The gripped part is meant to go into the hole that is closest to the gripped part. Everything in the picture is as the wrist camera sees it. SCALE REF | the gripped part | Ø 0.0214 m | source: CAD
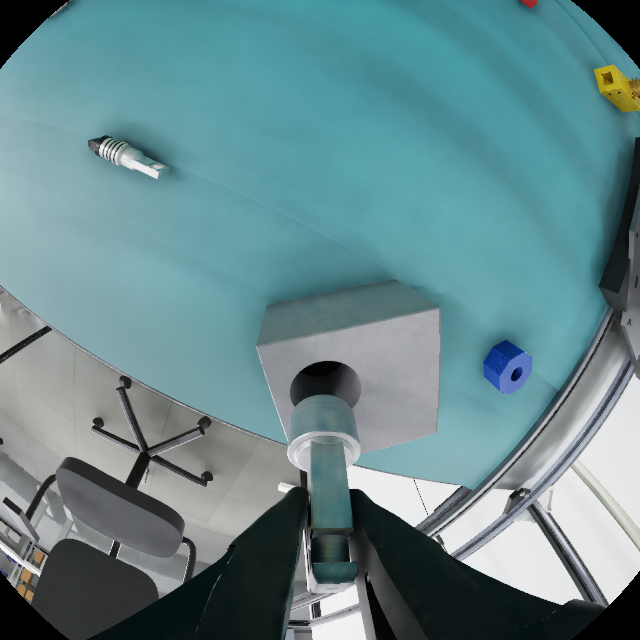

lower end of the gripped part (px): [322, 416]
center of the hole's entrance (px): [326, 392]
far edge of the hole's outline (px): [330, 419]
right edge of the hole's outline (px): [361, 385]
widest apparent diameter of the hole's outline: 72 px
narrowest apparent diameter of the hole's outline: 58 px
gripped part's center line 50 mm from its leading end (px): [330, 564]
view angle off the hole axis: 35°
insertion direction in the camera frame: [-0.10, -0.34, 0.94]

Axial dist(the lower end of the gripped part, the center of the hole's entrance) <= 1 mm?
no
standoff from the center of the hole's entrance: 13.0 mm
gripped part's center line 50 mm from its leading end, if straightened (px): [347, 557]
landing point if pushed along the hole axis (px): [318, 394]

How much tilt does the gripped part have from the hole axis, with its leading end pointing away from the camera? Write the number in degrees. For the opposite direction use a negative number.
-4

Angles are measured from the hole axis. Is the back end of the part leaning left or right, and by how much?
Left, 4°

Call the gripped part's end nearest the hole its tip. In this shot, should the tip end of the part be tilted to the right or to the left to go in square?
It should be tilted to the left.

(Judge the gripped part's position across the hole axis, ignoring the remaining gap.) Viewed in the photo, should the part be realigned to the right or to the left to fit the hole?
Right

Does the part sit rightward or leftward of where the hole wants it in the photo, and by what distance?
Leftward, 2.9 mm
